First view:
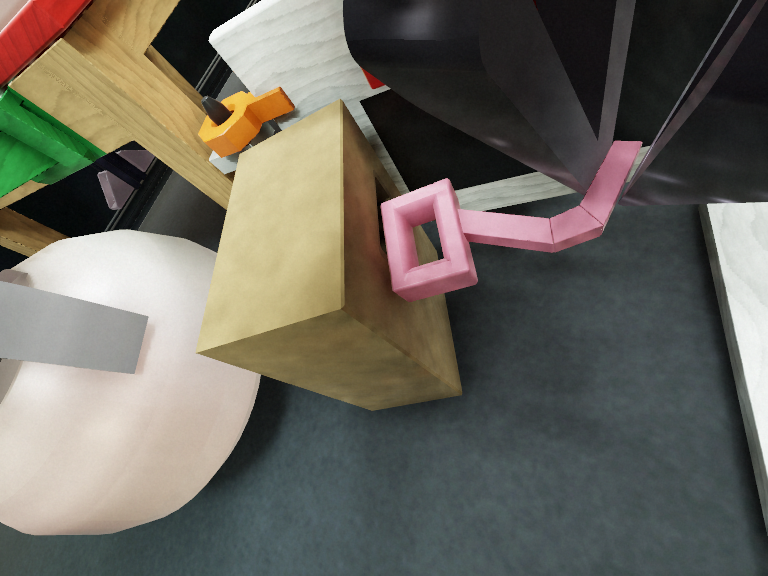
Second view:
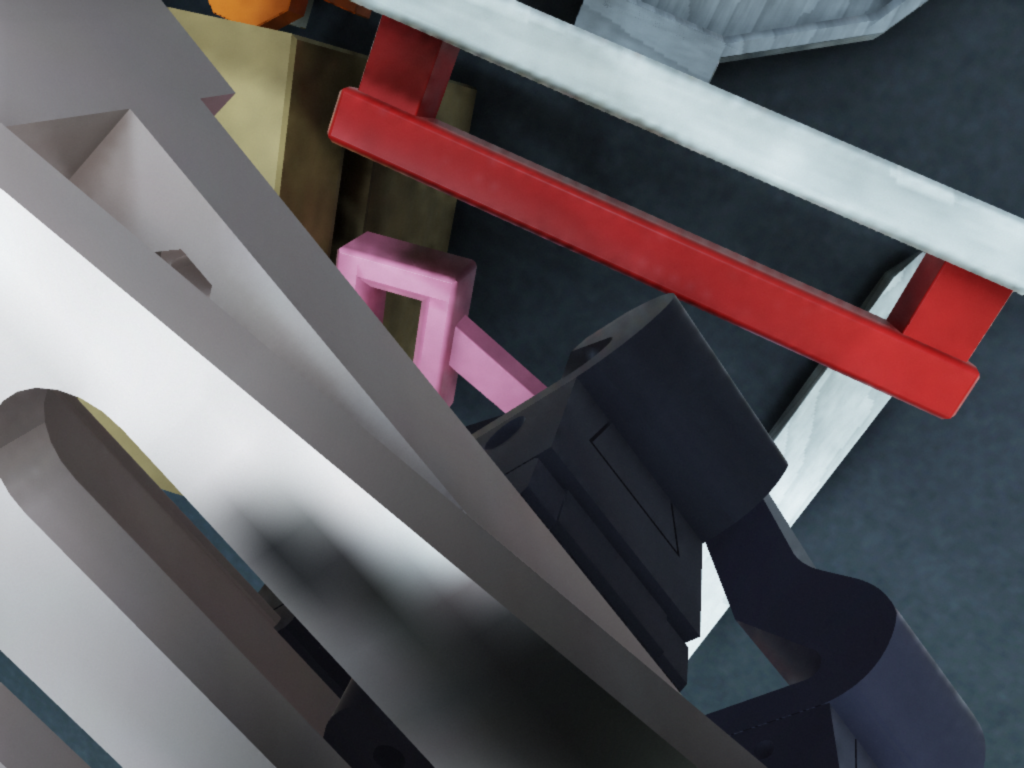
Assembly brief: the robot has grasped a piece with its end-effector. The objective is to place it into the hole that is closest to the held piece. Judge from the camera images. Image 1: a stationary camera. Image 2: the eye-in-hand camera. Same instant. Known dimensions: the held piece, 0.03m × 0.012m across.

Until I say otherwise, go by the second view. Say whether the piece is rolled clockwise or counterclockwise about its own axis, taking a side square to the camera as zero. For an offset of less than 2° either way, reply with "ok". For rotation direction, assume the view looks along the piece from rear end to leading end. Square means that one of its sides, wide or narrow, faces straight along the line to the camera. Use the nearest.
Counterclockwise
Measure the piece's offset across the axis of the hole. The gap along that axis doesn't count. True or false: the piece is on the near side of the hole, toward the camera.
False
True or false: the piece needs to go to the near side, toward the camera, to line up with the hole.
True
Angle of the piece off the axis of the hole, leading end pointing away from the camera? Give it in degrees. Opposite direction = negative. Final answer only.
-1
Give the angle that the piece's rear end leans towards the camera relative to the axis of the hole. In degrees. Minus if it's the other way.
-1
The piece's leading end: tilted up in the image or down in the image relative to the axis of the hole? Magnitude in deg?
1° up
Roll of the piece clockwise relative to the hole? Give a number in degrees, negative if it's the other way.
-9
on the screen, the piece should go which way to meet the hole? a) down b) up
b
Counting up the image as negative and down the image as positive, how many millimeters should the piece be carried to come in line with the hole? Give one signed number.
-14.5 mm
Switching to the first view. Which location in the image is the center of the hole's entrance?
(386, 220)
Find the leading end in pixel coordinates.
(392, 252)
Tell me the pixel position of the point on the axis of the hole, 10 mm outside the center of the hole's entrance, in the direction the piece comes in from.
(414, 209)
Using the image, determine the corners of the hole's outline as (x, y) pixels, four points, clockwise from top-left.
(374, 174), (391, 199), (398, 268), (380, 247)
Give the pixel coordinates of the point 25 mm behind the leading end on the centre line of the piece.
(474, 226)
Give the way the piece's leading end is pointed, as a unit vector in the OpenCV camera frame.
[-0.90, 0.26, 0.35]
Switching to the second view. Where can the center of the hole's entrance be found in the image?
(348, 232)
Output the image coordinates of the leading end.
(343, 314)
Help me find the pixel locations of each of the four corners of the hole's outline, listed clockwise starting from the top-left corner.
(345, 144), (375, 145), (351, 309), (321, 322)
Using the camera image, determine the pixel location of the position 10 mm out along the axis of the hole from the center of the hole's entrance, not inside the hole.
(400, 246)
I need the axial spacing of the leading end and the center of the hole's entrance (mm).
1.7
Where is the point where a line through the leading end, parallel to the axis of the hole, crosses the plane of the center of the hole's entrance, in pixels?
(334, 312)
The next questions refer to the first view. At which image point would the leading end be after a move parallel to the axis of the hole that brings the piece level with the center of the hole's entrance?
(387, 254)
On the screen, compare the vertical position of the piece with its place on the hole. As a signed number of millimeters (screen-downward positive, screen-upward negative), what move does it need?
-10.2 mm
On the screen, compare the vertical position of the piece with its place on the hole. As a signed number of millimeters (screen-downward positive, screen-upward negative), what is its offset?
+10.2 mm
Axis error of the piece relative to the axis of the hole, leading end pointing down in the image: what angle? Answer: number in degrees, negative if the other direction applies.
-1
